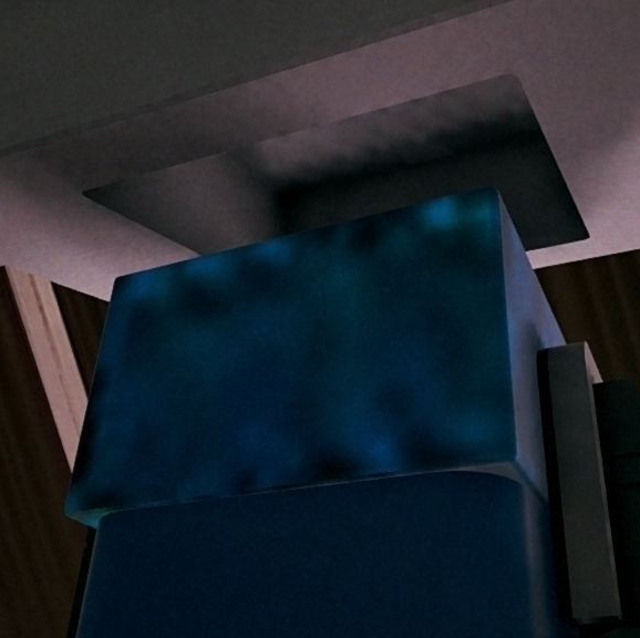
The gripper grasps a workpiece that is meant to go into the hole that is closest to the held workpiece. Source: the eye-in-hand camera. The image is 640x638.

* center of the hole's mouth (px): (367, 218)
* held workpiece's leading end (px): (369, 334)
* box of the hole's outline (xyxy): [76, 71, 591, 298]
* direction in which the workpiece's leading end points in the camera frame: [0.02, -0.86, 0.51]
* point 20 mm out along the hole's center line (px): (376, 336)
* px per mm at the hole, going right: 6.1
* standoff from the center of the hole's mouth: 16.2 mm
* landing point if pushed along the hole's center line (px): (363, 247)

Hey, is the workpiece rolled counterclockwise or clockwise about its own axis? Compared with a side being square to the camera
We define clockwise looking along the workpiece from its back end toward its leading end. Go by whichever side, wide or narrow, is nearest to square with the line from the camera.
counterclockwise

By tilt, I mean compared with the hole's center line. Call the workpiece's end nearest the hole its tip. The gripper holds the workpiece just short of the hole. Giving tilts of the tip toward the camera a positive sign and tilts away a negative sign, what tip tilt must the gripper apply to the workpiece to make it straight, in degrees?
+16°

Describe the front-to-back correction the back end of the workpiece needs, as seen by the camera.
Leaning away from the camera

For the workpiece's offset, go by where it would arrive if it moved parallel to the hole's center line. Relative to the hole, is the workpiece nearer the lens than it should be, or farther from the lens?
Farther

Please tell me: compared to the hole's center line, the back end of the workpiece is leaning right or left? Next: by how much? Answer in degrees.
5° left
